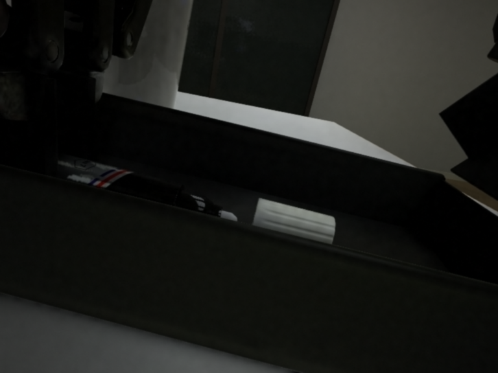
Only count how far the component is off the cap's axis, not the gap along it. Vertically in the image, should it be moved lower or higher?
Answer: Higher
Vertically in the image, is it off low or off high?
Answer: Low
